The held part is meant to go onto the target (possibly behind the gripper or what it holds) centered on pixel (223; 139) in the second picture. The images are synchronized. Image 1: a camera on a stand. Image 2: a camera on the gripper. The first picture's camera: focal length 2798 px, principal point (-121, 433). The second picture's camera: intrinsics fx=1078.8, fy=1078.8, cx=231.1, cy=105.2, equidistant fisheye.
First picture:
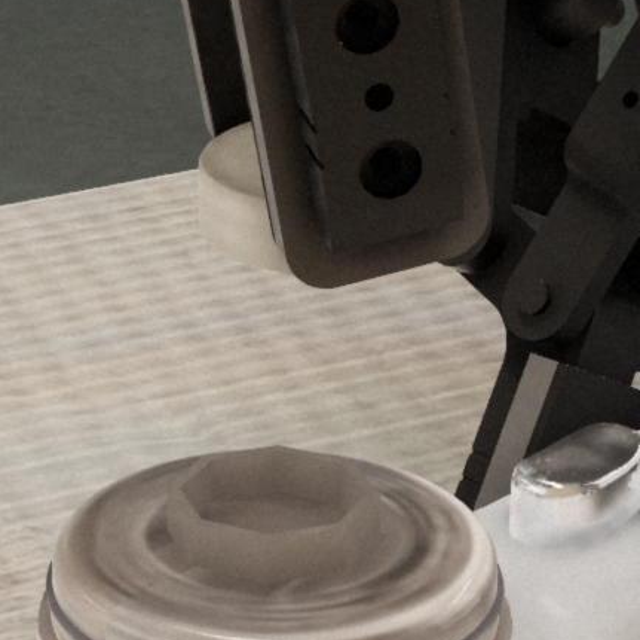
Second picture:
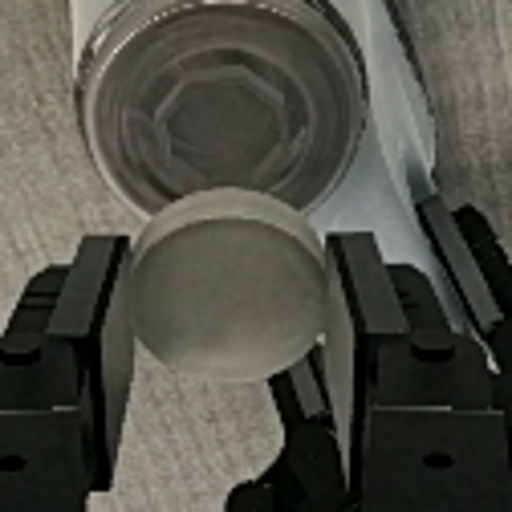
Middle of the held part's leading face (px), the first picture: (333, 223)
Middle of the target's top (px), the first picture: (272, 491)
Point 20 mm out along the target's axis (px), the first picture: (273, 335)
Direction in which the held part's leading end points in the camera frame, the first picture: [0.06, 0.89, 0.44]
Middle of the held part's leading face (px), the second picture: (228, 275)
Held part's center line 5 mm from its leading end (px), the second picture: (228, 293)
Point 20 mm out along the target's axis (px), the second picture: (225, 194)
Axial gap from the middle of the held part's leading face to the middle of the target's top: 33 mm
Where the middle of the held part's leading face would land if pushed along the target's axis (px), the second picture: (224, 174)
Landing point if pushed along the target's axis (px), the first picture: (330, 485)
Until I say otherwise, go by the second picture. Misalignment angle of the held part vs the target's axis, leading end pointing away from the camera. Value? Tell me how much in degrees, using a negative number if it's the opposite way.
0
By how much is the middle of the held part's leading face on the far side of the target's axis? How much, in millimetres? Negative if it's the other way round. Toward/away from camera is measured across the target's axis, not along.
7
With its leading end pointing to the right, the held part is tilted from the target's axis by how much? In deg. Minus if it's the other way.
1
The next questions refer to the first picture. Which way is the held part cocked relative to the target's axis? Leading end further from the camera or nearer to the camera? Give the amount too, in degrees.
Further, 1°
